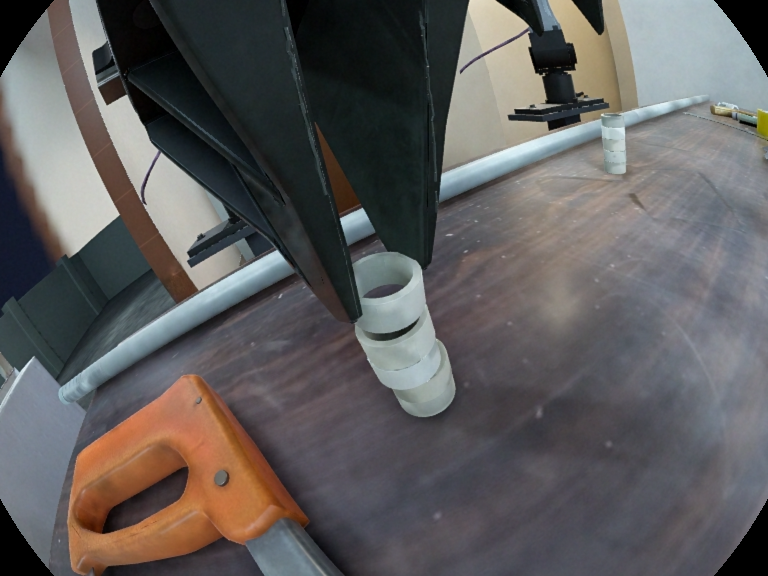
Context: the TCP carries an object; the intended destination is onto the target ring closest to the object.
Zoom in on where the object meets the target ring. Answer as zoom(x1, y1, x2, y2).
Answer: zoom(310, 230, 450, 370)
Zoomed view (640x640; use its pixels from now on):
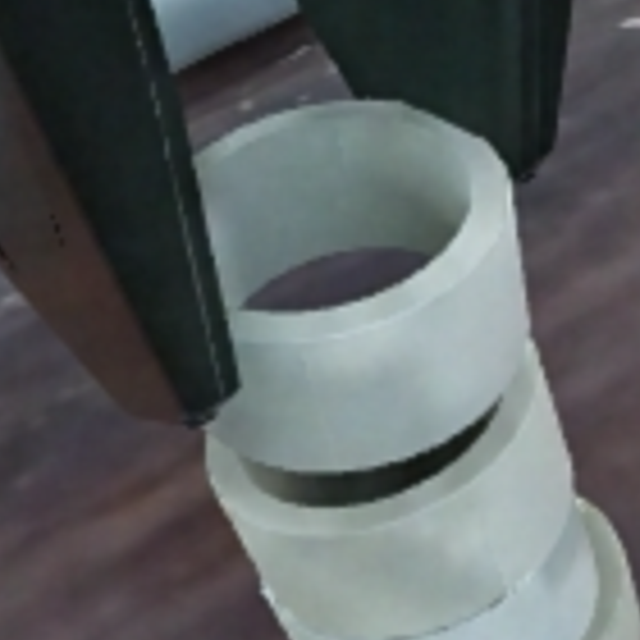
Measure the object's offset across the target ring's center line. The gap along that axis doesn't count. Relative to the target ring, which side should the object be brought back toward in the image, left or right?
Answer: Left
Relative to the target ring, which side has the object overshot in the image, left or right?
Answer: Right
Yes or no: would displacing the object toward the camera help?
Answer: Yes
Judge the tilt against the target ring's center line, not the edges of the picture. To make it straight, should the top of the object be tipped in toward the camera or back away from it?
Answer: It should be tipped 7 degrees back away from the camera.
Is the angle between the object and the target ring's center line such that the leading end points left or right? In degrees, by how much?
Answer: Left, 6°
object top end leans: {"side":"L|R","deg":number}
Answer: {"side":"R","deg":6}
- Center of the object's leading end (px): (353, 340)
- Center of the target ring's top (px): (367, 401)
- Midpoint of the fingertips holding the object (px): (416, 275)
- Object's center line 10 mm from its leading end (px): (320, 211)
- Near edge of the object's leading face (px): (402, 463)
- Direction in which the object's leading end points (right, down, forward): [0.19, 0.75, 0.63]
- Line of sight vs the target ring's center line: 52°
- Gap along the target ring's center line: 3.0 mm
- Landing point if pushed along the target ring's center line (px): (368, 377)
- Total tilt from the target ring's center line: 9°
